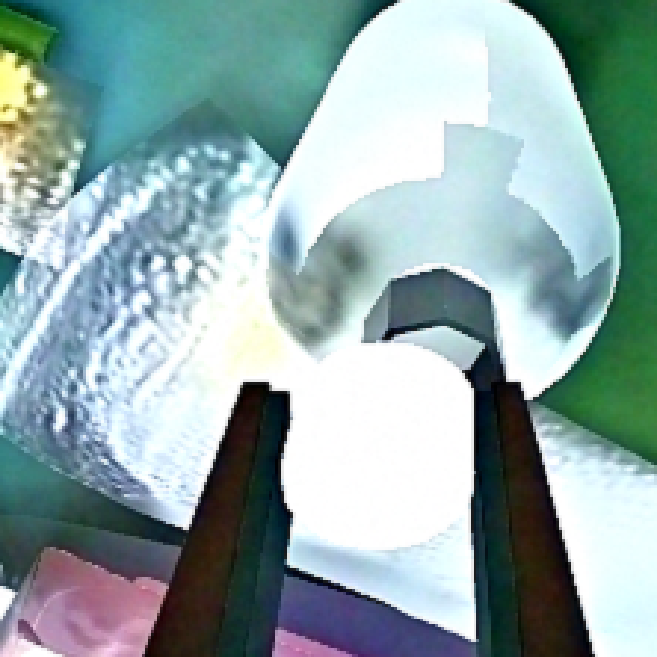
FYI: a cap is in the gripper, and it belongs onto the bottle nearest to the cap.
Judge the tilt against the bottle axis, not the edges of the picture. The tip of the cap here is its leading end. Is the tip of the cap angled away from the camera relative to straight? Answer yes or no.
no
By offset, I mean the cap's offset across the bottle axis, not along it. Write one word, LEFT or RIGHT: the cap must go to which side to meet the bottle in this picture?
RIGHT
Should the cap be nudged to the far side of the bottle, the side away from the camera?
No
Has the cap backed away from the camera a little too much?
Yes
